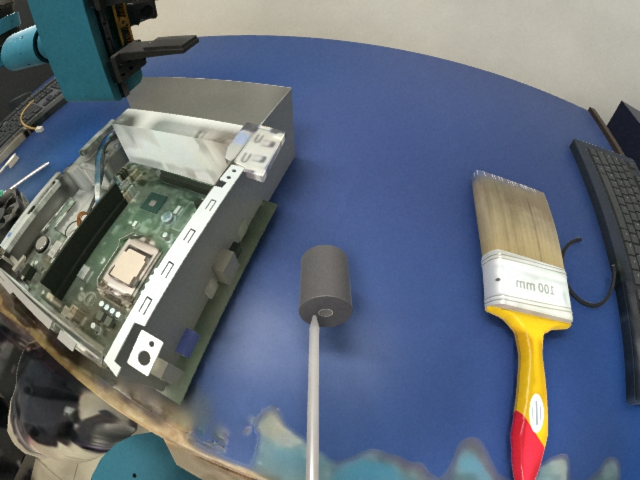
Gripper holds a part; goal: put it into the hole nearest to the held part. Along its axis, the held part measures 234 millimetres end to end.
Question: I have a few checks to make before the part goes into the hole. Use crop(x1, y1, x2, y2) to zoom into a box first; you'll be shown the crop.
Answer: crop(270, 280, 370, 380)
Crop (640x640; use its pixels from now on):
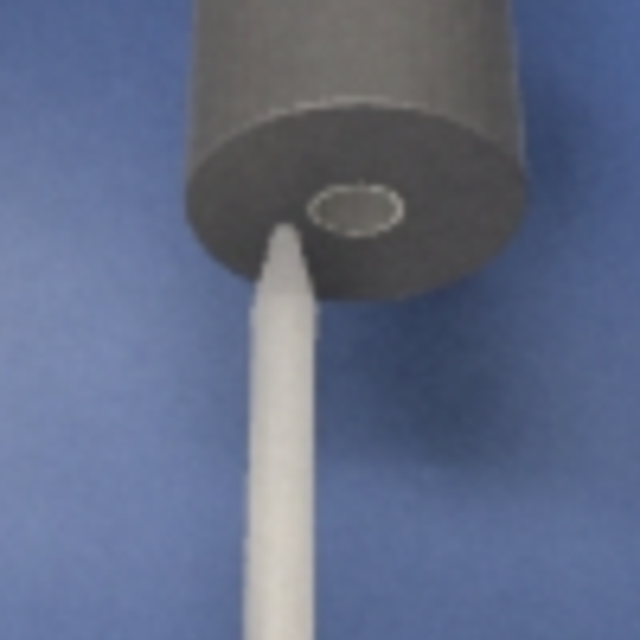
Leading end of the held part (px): [285, 229]
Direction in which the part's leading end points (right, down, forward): [0.01, -0.58, 0.81]
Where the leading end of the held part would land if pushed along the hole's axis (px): [285, 207]
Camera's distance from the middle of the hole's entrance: 21.4 cm
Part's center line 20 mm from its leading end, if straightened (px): [284, 395]

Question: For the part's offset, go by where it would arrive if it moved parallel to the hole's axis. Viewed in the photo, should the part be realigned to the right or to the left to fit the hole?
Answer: Right
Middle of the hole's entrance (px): [356, 209]
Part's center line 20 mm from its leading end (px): [280, 384]
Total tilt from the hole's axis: 6°
